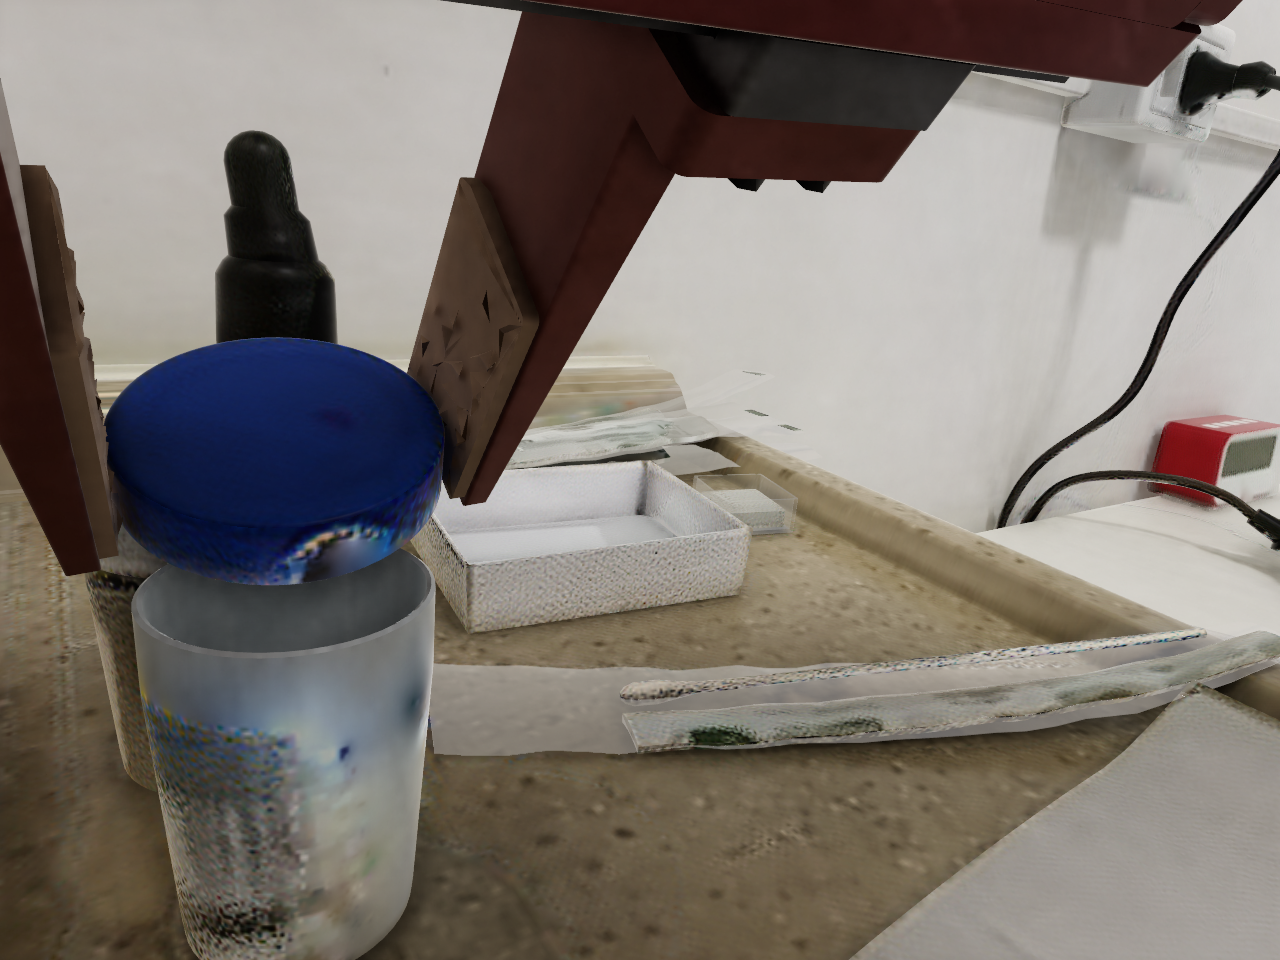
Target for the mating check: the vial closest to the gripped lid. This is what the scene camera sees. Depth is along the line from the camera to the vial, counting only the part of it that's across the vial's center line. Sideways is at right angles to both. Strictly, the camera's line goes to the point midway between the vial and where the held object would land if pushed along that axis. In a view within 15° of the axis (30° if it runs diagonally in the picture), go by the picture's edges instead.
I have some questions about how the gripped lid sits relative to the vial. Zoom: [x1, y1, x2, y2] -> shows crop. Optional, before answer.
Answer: [0, 270, 590, 860]
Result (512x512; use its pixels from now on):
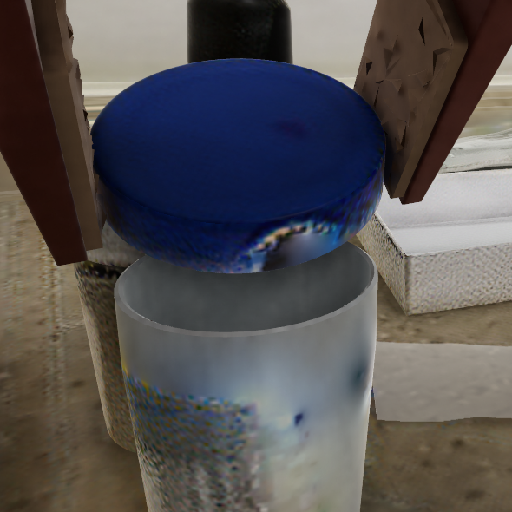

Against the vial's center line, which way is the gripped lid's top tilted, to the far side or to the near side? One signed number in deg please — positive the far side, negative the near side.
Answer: -22

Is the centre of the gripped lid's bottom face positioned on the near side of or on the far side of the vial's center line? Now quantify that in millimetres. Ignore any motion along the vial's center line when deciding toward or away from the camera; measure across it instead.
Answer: far side, 7.5 mm

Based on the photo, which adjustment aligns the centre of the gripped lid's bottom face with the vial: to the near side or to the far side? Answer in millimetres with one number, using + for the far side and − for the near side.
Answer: -7.5
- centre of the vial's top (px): (253, 272)
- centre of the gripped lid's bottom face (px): (249, 178)
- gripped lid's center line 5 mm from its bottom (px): (247, 153)
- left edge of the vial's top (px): (113, 282)
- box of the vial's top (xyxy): [114, 226, 378, 334]
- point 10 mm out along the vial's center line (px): (251, 210)
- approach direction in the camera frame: [-0.09, 0.95, 0.31]
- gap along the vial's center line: 12.4 mm
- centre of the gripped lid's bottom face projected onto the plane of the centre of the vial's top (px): (251, 252)
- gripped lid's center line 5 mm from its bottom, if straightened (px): (247, 147)
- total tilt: 22°
